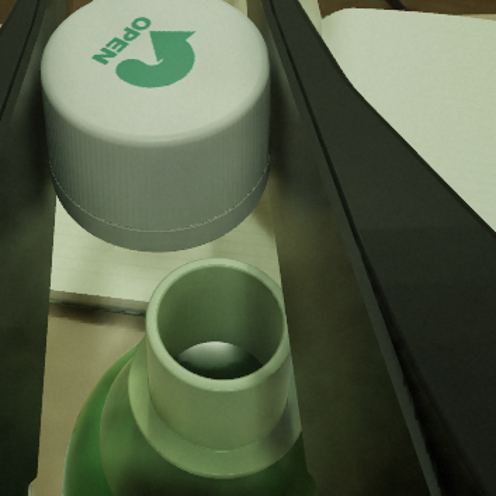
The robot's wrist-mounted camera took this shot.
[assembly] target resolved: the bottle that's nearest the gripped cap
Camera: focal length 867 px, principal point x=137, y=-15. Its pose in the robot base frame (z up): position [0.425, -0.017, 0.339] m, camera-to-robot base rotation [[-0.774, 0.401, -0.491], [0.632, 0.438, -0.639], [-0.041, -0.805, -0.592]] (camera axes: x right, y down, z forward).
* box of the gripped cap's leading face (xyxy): [52, 83, 269, 253]
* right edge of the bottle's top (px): x=295, y=320
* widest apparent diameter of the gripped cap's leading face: 218 px
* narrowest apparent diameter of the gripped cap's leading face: 169 px
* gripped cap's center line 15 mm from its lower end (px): x=155, y=85
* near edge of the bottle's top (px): x=222, y=392
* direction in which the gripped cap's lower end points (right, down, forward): [0.05, 0.78, 0.62]
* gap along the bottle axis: 39.3 mm
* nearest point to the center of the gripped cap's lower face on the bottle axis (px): x=223, y=159
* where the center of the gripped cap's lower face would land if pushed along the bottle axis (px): x=165, y=318

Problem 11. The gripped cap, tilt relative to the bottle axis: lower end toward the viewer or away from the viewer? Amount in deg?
1.9° away

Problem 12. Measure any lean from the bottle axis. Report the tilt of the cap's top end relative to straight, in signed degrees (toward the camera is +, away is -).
+1.9°

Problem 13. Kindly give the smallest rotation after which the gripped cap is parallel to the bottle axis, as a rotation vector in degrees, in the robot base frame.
[1, -2, 0]

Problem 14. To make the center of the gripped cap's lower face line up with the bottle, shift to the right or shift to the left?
right

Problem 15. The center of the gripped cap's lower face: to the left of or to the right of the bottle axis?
left

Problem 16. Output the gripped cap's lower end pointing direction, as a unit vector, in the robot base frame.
[-0.03, -0.02, -1.00]

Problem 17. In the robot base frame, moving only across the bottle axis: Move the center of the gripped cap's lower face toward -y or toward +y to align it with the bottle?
+y

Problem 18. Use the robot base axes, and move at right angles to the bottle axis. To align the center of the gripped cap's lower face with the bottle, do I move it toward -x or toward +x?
-x
